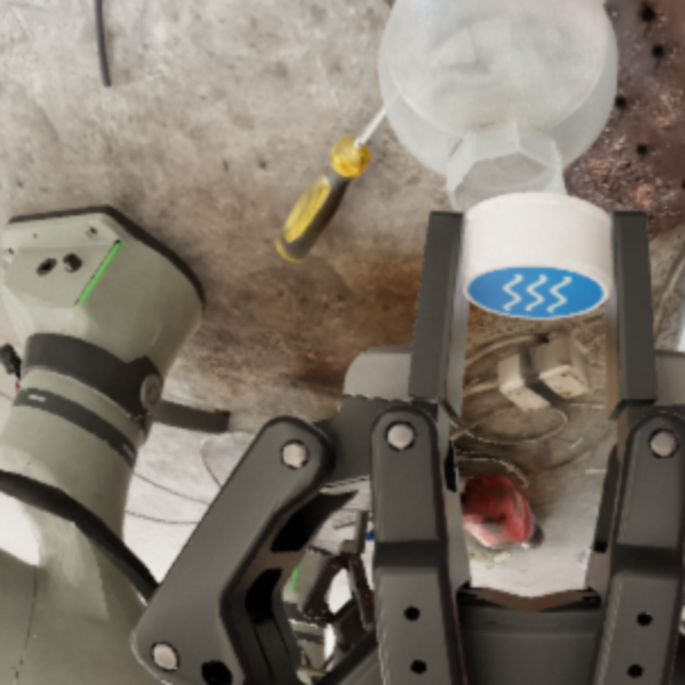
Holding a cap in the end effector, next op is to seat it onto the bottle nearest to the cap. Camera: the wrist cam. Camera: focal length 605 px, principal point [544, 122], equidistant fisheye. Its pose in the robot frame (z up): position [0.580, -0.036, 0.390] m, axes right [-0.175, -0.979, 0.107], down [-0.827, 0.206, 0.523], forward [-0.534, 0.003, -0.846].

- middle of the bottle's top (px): [508, 197]
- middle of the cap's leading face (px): [537, 232]
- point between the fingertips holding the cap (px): [537, 234]
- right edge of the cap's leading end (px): [614, 232]
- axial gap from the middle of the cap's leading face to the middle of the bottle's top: 6.9 mm
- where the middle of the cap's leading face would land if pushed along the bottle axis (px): [534, 211]
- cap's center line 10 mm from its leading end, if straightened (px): [543, 266]
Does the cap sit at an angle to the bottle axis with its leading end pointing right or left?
right
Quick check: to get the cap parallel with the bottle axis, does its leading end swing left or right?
left
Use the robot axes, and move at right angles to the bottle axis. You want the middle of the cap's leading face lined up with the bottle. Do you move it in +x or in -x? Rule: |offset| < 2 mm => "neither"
+x
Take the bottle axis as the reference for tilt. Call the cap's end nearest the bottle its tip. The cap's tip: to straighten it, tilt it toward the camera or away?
Away, by 19°.
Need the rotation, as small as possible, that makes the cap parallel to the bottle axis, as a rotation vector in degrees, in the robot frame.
[11, 18, 0]
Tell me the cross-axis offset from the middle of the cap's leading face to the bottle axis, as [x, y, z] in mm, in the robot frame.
[5.2, 4.8, 0.0]
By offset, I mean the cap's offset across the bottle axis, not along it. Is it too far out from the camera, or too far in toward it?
Too far out from the camera, 4.7 mm.
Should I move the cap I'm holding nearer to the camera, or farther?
I should move it nearer.
